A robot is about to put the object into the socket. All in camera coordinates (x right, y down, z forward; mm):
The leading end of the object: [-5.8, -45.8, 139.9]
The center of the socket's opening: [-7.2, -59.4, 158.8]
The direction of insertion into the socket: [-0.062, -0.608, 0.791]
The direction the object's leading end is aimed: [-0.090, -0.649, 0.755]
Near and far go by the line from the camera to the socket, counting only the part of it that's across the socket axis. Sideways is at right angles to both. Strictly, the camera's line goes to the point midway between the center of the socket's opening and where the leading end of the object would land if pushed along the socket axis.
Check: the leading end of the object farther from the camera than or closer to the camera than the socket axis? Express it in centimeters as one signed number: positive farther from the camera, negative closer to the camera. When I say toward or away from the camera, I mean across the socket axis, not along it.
-0.07
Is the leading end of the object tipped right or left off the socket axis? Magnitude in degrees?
Left, 1°
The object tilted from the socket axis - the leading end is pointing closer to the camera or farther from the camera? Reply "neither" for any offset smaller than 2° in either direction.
Closer
